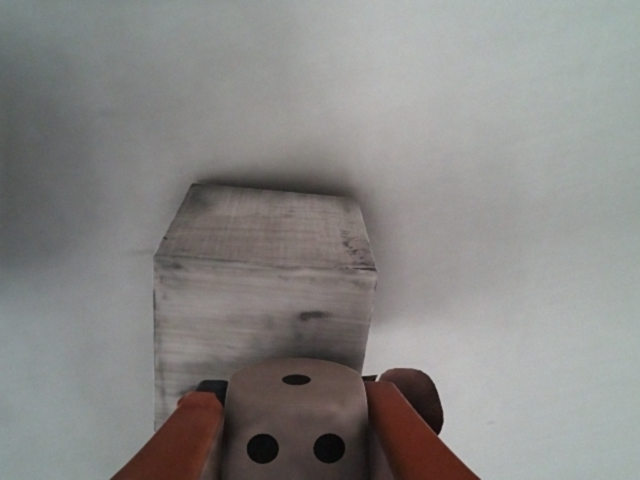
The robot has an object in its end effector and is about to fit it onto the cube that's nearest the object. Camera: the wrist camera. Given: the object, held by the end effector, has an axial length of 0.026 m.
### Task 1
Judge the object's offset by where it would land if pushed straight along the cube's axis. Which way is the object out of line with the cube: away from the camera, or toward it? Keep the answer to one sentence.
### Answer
It is out of line away from the camera.
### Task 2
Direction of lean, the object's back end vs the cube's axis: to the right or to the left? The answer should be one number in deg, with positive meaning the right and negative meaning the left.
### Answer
-0.5
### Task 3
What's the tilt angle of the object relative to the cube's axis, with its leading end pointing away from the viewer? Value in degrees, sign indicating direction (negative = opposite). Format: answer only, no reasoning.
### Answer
+15.8
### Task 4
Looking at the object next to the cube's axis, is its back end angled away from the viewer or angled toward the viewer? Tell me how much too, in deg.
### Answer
15.8 degrees toward
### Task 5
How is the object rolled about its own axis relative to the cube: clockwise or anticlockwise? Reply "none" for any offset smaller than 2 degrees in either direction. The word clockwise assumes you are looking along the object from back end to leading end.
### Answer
Anticlockwise
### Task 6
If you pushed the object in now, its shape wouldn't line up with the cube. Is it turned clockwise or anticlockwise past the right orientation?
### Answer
It's turned anticlockwise past it.
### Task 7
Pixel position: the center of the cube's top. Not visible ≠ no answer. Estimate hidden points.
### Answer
[259, 358]
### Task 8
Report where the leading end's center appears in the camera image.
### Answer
[295, 414]
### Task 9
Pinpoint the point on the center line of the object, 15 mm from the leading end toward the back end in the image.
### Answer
[295, 448]
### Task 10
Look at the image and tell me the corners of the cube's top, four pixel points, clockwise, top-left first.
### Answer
[151, 254], [380, 273], [351, 446], [152, 434]
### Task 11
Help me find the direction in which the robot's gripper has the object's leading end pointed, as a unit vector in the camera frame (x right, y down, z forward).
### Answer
[-0.04, -0.14, 0.99]
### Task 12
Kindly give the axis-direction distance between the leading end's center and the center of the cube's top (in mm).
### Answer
9
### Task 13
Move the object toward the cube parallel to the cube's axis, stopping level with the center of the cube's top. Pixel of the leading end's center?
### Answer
[295, 387]
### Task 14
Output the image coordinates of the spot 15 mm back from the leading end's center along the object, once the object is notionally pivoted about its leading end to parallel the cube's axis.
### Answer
[295, 466]
